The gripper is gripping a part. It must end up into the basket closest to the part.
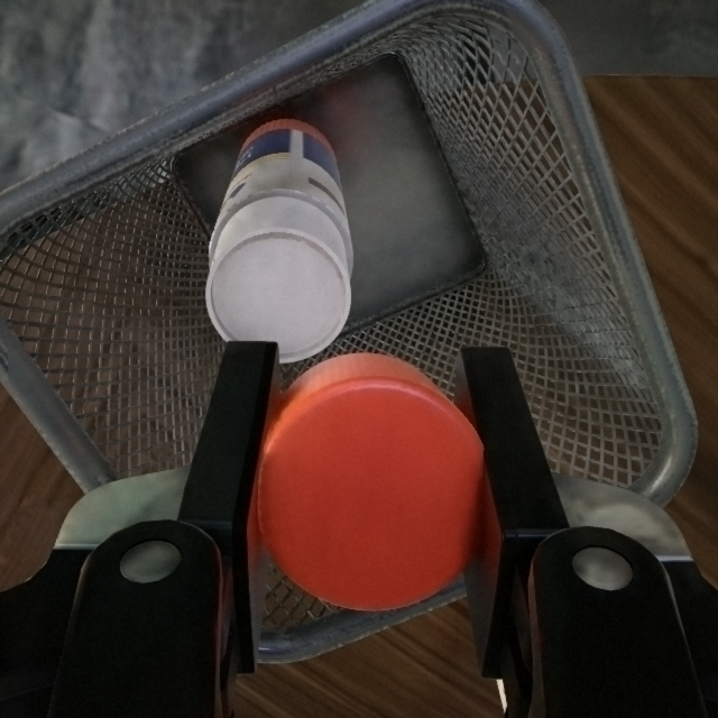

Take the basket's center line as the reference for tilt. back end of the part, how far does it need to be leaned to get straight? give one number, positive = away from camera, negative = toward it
+20°

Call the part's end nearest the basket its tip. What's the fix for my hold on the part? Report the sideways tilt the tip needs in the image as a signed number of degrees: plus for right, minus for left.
2°

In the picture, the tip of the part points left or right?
left

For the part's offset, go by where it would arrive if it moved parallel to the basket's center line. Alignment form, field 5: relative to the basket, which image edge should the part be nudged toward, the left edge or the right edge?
Left edge
